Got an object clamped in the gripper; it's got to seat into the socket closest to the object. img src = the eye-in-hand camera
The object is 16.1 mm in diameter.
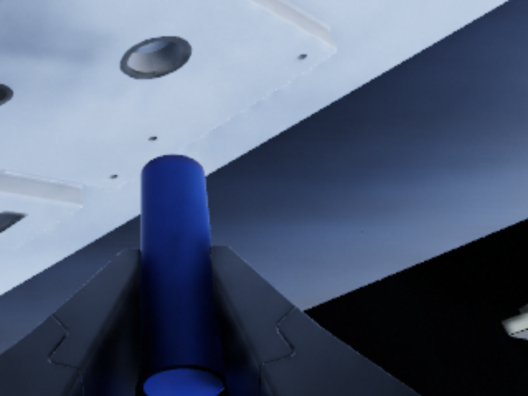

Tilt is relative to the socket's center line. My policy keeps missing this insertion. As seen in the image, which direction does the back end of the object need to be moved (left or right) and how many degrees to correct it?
Right, 9.2 degrees
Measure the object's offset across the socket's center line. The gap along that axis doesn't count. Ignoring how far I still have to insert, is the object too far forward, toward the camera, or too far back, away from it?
It's too far forward.
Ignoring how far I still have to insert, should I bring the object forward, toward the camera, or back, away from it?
I should bring it back.
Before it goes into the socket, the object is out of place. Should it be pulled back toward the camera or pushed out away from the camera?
Pushed out
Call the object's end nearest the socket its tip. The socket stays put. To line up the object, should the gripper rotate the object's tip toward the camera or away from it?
Rotate the tip 16.9° toward the camera.
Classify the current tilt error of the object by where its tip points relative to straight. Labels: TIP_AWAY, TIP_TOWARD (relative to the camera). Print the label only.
TIP_AWAY
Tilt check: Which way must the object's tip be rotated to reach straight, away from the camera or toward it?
The tip must be rotated 16.9° toward the camera.
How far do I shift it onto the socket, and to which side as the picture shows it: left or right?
3.7 mm to the right
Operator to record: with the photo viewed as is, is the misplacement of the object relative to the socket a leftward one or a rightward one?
Leftward
